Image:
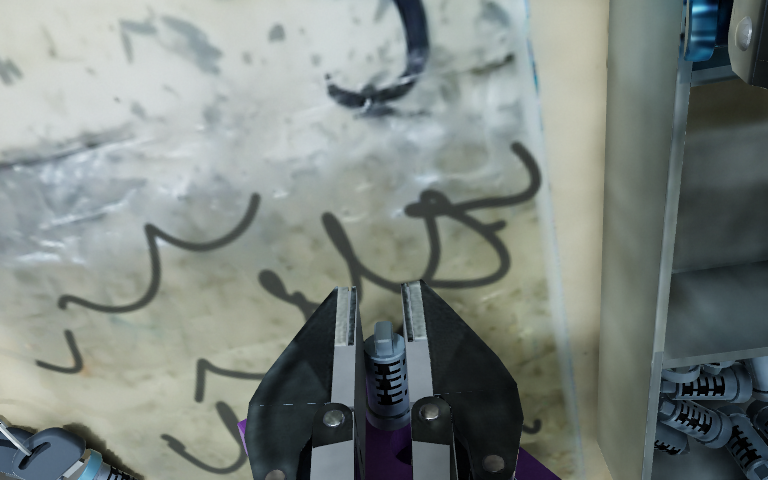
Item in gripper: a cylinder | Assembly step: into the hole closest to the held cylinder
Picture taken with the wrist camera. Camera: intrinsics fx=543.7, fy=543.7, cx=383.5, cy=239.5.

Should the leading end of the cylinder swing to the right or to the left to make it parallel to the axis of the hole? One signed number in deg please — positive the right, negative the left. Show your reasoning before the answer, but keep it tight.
Leading end at (390, 412)
30 mm back along its center line: (383, 333)
If it were straight, that would be at (380, 332)
The difference has a component of 2.8 px to the right
At about 3.65 px/mm, that's 2.8 / 3.65 = 0.8 mm
Its tail end leans asin(0.8 / 30) = 2° that way, so its leading end points to the left
So: 2
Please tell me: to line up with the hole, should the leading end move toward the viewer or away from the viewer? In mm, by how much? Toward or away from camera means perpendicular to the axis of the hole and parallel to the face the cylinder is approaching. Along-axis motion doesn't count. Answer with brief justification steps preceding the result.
Leading end at (390, 412), hole at (419, 441)
Gap along the axis ≈ 8.2 mm
Pushed straight in, it lands at (392, 432)
Its miss has a component of 12.3 px away from the viewer
Scale that way ≈ 2.61 px/mm
Offset = 12.3 / 2.61 = 4.7 mm
So: toward, 4.7 mm
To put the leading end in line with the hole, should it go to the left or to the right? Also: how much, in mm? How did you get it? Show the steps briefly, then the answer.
Leading end at (390, 412), hole at (419, 441)
Gap along the axis ≈ 8.2 mm
Pushed straight in, it lands at (392, 432)
Its miss has a component of 25.2 px to the left
Scale that way ≈ 3.3 px/mm
Offset = 25.2 / 3.3 = 7.6 mm
So: right, 7.6 mm
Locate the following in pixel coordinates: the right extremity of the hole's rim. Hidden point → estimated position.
(447, 438)
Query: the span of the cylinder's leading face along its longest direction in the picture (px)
48 px
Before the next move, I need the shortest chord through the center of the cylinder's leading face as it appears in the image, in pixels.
37 px
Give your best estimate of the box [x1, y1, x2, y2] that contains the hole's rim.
[390, 419, 448, 466]
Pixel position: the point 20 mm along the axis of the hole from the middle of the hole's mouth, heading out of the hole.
(414, 391)
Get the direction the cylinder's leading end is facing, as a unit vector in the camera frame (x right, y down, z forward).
[0.07, 0.88, 0.48]
